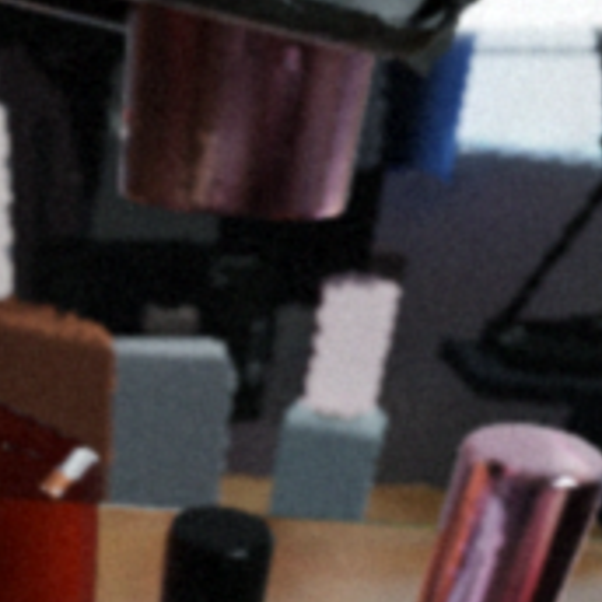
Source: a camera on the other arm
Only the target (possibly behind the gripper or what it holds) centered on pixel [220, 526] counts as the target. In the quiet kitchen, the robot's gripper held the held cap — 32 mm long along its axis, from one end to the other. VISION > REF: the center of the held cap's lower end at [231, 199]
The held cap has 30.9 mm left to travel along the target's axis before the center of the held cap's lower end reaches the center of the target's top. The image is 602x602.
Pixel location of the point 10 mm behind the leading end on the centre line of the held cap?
[248, 58]
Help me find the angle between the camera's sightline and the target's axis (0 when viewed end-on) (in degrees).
63.9°
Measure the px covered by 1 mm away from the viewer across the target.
4.2
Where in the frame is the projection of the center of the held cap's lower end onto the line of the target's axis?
[265, 201]
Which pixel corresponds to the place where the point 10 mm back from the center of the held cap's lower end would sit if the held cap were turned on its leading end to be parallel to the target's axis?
[248, 58]
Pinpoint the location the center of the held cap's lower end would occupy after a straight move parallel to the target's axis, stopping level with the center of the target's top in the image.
[192, 527]
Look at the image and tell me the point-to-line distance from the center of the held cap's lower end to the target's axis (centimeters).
0.3 cm
